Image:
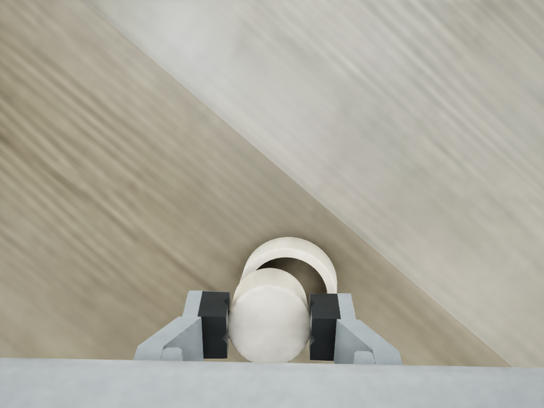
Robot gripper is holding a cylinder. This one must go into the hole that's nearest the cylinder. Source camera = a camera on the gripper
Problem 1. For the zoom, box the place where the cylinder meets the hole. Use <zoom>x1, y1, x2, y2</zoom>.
<zoom>160, 180, 360, 380</zoom>
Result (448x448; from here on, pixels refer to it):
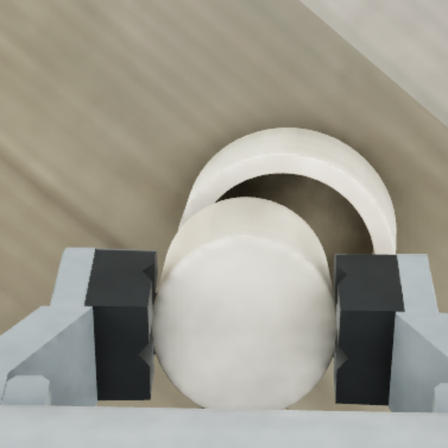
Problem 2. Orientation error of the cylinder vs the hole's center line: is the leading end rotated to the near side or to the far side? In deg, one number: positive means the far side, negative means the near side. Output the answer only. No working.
11.1
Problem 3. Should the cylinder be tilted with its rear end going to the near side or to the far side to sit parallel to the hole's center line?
far side
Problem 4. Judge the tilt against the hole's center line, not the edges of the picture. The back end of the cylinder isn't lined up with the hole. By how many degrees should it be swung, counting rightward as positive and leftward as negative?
-3.6°
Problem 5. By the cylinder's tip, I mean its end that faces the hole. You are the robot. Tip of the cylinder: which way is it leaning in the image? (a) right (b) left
b
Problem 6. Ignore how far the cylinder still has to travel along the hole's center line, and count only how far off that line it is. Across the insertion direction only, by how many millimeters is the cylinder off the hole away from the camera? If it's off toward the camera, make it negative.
+1.6 mm
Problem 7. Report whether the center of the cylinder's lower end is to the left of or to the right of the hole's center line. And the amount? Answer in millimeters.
6.0 mm left
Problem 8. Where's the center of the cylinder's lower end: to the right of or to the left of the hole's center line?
left
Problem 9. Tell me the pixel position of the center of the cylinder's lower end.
(246, 277)
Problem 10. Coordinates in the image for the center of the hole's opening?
(284, 259)
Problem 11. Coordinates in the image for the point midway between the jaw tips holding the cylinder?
(245, 280)
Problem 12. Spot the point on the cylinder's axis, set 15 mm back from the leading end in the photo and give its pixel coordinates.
(245, 302)
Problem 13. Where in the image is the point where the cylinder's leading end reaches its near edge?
(261, 197)
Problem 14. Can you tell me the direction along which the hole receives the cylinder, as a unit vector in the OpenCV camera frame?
[0.10, -0.28, 0.95]
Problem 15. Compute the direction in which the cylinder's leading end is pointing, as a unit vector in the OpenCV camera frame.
[0.00, -0.11, 0.99]
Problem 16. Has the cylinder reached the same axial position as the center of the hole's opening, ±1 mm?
no
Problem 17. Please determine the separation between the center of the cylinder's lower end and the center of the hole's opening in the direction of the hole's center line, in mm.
7.2
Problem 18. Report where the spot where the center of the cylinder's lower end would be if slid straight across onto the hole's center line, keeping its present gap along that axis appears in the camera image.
(280, 276)
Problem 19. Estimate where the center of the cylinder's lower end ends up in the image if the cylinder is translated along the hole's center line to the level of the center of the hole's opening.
(250, 259)
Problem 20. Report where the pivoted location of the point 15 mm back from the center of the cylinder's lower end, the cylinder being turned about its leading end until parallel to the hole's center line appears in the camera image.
(236, 317)
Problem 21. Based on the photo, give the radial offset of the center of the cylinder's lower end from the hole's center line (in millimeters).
6.2
